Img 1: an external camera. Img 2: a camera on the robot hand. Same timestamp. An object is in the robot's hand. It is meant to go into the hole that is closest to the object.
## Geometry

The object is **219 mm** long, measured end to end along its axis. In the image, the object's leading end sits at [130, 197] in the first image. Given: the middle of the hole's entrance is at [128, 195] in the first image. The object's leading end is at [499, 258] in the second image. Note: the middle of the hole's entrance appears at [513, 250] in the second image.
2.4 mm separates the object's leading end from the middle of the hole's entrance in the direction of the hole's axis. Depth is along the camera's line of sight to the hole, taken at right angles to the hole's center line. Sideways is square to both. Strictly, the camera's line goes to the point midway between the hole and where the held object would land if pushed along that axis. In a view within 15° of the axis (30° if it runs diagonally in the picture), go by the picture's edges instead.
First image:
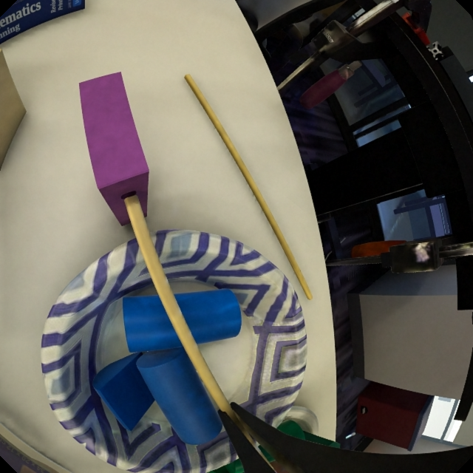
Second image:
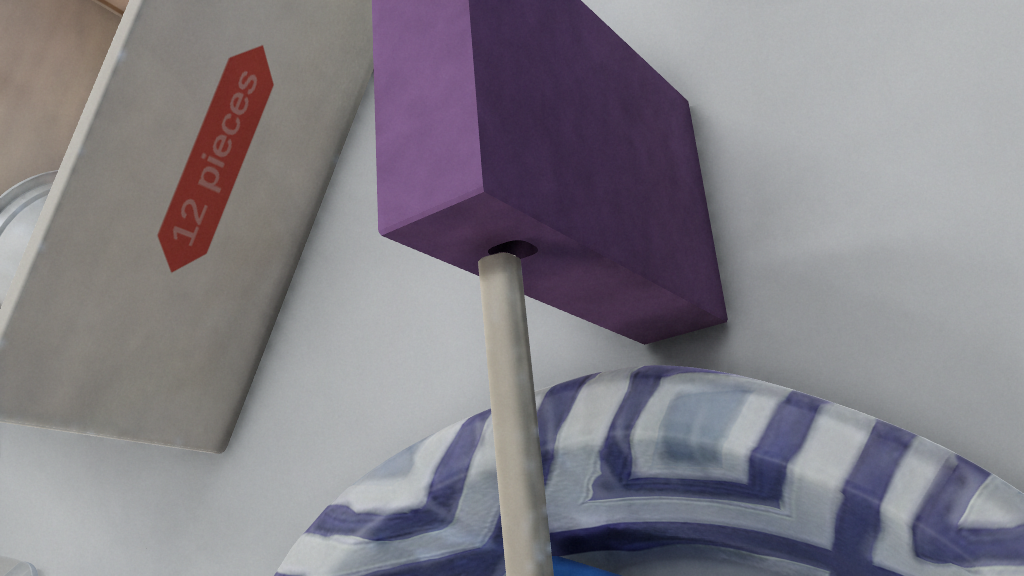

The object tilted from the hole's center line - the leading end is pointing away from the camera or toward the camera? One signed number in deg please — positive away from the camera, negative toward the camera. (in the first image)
-3.5
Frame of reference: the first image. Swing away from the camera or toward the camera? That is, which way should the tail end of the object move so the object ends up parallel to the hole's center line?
Toward
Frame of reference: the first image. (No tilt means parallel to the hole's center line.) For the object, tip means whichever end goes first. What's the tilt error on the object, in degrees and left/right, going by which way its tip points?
1.6° right
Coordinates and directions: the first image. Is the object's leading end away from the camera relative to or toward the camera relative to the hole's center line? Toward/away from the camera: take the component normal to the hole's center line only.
Toward
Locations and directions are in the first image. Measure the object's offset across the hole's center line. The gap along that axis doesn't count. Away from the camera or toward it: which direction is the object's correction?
Away from the camera.
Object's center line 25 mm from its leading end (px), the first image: [153, 264]
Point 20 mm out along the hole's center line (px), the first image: [146, 245]
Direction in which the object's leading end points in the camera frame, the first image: [-0.33, -0.94, -0.09]
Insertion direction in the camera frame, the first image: [-0.38, -0.92, -0.05]
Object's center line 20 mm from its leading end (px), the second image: [513, 409]
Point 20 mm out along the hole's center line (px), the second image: [525, 394]
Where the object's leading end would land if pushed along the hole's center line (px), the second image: [497, 242]
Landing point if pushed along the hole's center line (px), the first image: [128, 191]
